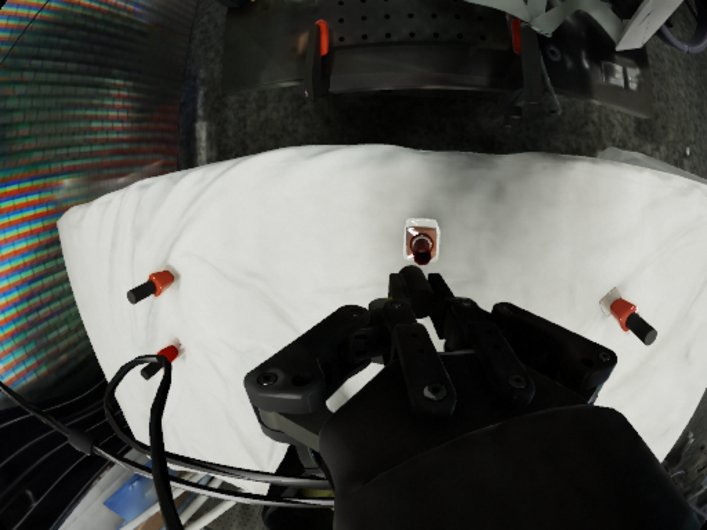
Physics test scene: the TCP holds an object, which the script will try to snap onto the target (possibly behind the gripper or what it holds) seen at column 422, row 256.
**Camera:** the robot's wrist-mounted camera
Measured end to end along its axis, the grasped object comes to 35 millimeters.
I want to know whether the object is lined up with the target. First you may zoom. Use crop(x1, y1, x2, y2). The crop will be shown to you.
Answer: crop(320, 190, 460, 330)
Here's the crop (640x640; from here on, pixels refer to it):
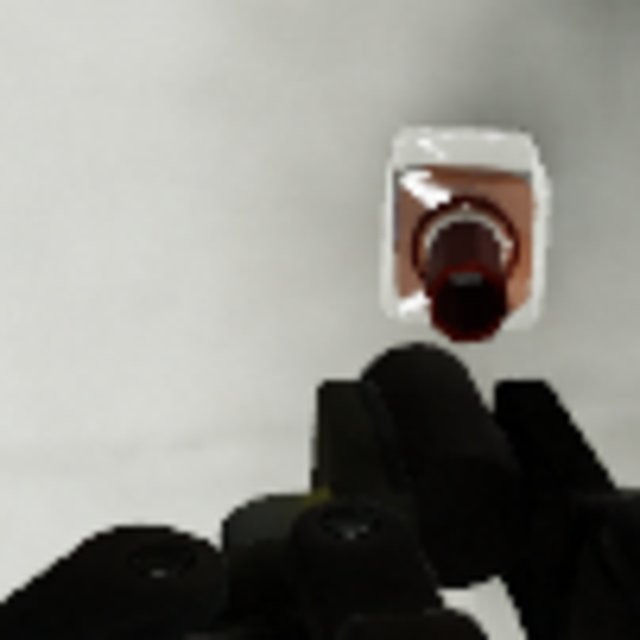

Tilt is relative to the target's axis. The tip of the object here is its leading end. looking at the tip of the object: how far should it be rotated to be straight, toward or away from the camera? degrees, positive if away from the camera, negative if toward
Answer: +4°

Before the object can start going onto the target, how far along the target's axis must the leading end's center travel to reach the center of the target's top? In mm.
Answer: Unclear from this far: roughly 3 to 24 mm. A closer look would help.
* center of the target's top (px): (467, 303)

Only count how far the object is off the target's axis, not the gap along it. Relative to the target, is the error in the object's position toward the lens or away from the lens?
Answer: Away from the lens

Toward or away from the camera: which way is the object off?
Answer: Away from the camera
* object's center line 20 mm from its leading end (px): (440, 467)
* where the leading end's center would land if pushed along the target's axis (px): (416, 355)
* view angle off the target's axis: 16°
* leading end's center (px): (413, 401)

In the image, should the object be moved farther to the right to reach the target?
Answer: Yes

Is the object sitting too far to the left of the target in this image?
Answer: Yes
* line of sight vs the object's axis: 26°
